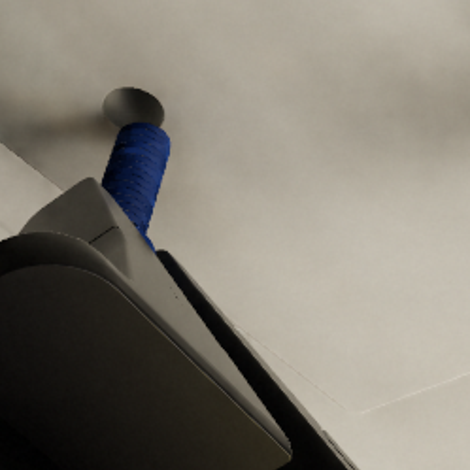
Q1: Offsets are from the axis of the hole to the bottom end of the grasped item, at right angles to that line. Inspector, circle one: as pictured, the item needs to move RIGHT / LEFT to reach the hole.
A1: Left
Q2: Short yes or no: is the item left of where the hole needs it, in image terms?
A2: No
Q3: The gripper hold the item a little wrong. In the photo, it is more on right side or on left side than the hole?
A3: Right side
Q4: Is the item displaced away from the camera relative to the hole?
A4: Yes
